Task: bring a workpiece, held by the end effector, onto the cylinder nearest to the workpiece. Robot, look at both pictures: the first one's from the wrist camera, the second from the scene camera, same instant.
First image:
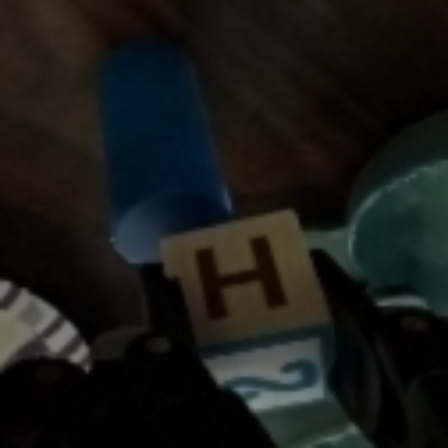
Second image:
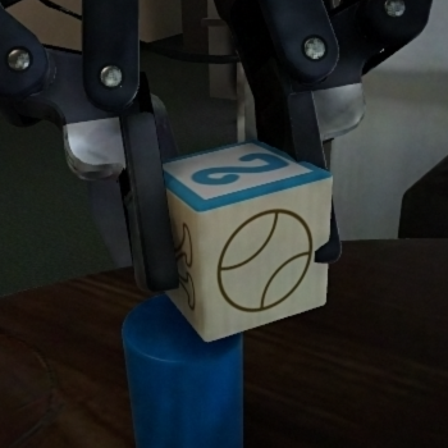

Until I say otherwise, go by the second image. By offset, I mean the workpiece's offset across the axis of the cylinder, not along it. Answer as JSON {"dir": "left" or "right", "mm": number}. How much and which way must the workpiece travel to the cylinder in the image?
{"dir": "left", "mm": 12.9}
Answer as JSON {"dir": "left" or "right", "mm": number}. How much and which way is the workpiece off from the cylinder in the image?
{"dir": "right", "mm": 12.9}
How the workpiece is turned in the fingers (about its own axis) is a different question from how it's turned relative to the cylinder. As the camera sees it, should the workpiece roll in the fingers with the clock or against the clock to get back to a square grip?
with the clock
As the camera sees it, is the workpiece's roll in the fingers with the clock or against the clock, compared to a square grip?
against the clock
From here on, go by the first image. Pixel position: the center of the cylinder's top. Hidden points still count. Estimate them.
(173, 232)
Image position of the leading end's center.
(232, 261)
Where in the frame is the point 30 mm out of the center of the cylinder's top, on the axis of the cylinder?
(193, 341)
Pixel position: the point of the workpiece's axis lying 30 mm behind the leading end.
(261, 376)
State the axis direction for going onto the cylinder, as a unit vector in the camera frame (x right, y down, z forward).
[-0.07, -0.71, 0.70]
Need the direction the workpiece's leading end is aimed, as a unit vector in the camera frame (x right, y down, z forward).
[-0.07, -0.70, 0.71]
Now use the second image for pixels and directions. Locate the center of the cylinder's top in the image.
(180, 323)
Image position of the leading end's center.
(234, 291)
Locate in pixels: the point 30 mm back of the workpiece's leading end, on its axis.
(231, 172)
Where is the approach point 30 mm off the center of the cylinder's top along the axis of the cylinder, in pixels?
(173, 212)
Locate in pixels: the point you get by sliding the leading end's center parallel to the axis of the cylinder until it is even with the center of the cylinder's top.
(234, 320)
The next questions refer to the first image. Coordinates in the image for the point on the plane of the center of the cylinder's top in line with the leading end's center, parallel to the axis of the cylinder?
(225, 234)
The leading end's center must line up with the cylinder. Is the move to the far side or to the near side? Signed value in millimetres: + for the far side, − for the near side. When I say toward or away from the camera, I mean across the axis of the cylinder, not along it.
-4.6
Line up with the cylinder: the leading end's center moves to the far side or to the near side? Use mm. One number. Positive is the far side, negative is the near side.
-4.6
